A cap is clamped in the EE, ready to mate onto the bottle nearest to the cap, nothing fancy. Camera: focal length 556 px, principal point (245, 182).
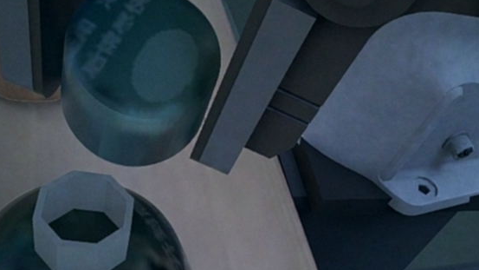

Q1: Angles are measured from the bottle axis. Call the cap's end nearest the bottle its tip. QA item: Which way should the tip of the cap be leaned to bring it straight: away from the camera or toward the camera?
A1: The tip should be leaned 15° toward the camera.
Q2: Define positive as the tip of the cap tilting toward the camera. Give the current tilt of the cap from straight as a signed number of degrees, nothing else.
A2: -15
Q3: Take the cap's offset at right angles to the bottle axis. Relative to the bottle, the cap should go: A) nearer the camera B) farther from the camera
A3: A
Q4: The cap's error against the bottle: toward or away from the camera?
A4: Away
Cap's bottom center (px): (135, 102)
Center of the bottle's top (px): (85, 208)
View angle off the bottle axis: 35°
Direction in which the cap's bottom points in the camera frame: [-0.27, 0.39, 0.88]
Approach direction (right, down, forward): [-0.25, 0.61, 0.75]
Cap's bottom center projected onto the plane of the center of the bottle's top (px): (121, 201)
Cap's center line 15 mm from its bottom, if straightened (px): (145, 28)
